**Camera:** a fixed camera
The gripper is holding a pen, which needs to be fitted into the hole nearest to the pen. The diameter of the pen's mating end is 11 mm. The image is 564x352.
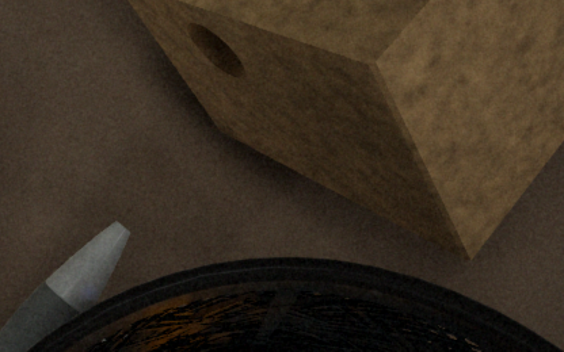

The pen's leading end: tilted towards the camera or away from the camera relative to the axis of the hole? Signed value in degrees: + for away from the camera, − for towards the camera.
-4
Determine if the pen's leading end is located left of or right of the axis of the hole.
right
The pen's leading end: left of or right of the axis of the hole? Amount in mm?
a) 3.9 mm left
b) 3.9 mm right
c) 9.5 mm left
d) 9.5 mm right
d
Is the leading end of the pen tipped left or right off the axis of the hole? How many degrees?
4° left
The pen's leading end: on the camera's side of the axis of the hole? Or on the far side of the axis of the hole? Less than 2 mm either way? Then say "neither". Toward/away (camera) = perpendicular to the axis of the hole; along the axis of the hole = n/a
neither
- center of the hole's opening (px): (215, 50)
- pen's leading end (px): (123, 226)
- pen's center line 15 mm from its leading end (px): (68, 295)
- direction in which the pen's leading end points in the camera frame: [0.62, -0.76, 0.16]
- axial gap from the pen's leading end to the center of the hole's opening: 35.1 mm
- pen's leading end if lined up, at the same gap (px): (84, 188)
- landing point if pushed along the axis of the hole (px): (253, 86)
